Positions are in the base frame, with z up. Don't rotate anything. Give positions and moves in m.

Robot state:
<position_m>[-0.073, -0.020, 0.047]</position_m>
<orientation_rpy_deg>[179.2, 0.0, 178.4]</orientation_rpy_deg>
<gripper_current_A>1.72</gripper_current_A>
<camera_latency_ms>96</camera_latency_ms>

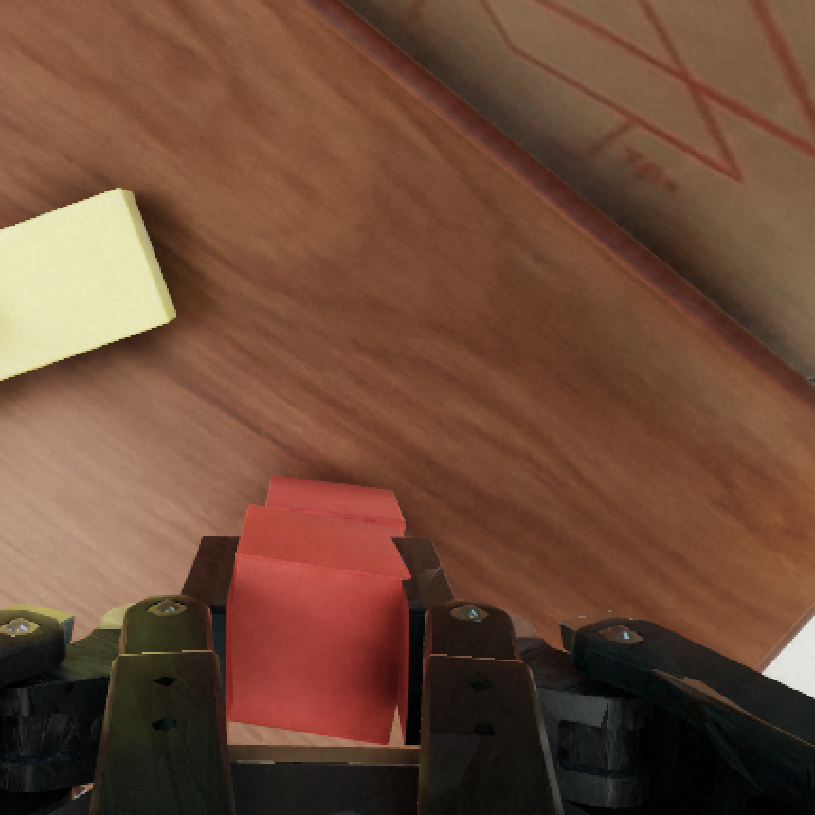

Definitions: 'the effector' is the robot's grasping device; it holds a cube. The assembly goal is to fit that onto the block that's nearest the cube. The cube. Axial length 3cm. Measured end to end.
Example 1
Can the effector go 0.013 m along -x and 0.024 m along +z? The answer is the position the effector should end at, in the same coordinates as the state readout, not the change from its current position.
[-0.086, -0.020, 0.071]
